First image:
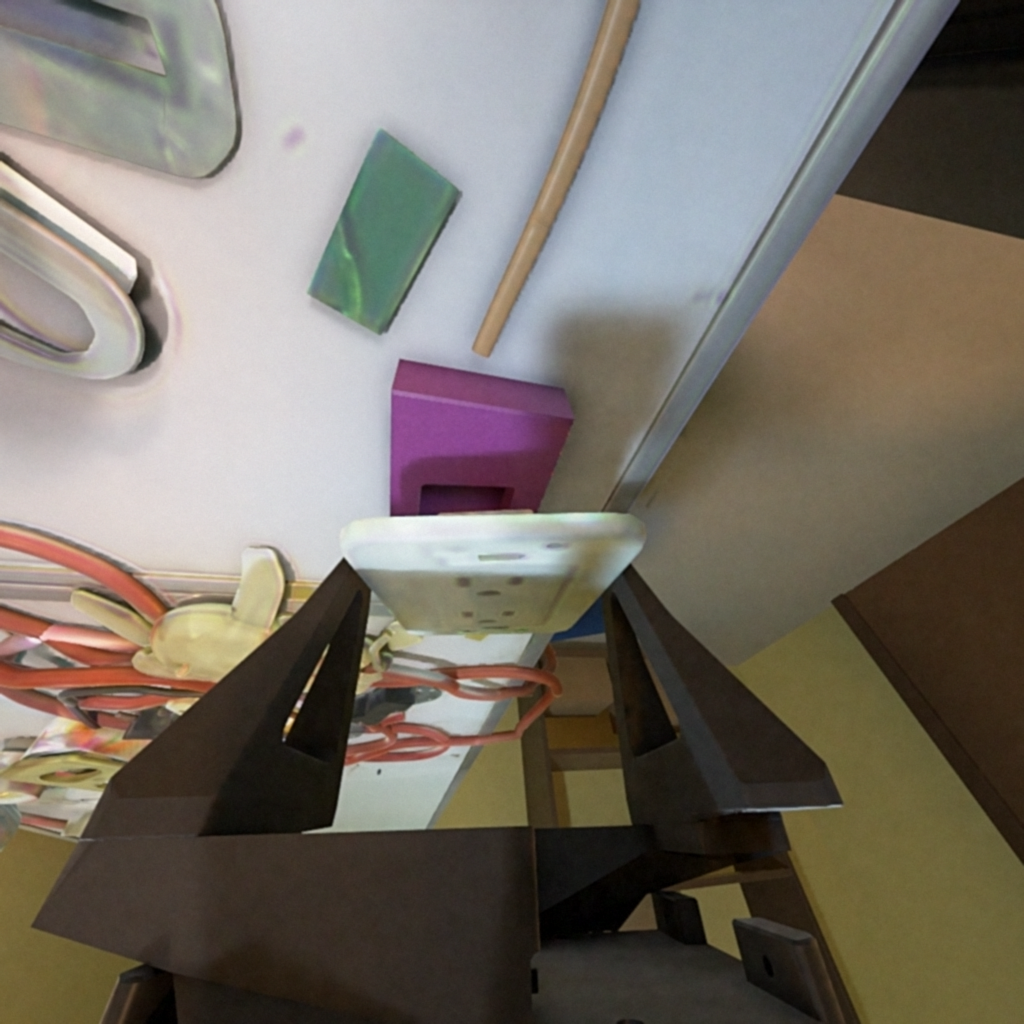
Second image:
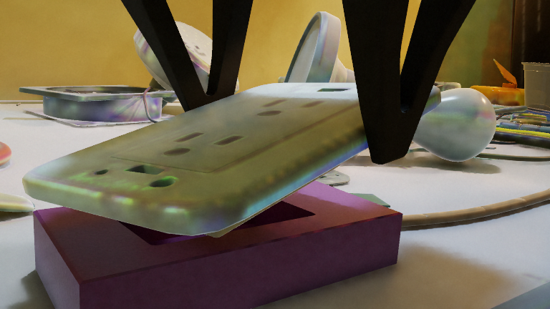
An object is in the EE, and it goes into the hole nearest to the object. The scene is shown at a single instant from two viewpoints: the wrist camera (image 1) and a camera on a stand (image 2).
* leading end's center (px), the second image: (250, 191)
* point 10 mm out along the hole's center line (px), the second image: (214, 185)
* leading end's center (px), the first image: (485, 545)

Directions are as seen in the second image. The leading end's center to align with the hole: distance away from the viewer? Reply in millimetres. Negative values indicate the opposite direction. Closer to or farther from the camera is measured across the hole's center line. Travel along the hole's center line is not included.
4.6

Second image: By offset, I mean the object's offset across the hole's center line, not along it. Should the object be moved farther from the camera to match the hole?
Yes
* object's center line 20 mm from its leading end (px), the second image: (239, 135)

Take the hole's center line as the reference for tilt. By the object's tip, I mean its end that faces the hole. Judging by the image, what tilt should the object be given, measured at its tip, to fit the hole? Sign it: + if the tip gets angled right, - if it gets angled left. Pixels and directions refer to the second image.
-13°
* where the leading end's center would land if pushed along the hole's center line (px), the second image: (249, 218)

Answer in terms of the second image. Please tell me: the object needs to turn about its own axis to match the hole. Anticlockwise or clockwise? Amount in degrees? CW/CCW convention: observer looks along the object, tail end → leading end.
clockwise, 11°

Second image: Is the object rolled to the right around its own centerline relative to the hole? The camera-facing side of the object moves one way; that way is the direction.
yes
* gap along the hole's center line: 9.6 mm

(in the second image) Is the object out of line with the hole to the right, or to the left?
right

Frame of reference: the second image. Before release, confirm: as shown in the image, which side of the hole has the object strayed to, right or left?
Right
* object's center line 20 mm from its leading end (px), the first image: (483, 594)
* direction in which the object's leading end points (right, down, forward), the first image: [0.00, -0.87, 0.49]

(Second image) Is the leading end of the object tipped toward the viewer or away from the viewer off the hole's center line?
away
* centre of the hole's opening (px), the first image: (457, 537)
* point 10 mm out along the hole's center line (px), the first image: (457, 556)
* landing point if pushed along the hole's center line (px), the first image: (484, 527)
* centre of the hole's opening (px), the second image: (213, 212)

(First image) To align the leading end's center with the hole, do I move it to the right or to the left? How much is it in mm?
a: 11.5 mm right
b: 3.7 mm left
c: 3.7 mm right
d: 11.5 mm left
d

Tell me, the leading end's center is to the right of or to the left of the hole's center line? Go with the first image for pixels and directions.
right

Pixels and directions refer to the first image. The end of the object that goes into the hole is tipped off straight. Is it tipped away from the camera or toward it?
toward
